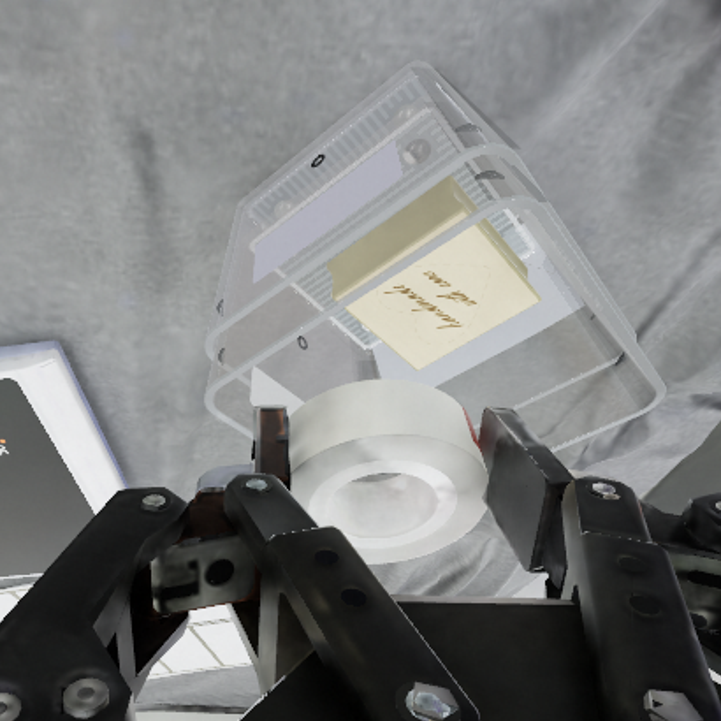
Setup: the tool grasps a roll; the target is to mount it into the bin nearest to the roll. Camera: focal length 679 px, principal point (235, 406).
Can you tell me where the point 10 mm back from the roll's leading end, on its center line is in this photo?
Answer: (377, 478)

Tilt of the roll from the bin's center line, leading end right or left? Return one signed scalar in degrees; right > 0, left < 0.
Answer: 0

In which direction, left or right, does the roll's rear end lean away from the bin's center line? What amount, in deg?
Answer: 0°

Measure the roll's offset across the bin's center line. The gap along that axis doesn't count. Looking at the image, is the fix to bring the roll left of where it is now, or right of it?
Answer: The fix is to bring it right.

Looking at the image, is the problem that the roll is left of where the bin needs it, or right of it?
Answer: It's left of it.

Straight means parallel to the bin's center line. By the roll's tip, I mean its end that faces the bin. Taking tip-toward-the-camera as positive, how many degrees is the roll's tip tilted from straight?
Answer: -6 degrees

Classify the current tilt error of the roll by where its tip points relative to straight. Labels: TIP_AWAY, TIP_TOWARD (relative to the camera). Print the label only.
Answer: TIP_AWAY

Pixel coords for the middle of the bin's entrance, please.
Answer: (436, 400)

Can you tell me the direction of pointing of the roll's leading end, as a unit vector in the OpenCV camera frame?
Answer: [0.01, -0.71, 0.71]

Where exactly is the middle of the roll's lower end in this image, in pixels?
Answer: (372, 450)

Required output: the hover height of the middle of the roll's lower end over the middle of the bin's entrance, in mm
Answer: 16.1

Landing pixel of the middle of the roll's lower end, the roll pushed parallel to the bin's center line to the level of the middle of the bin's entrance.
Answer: (363, 404)

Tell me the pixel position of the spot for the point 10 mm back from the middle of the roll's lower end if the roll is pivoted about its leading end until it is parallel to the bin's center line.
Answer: (377, 481)
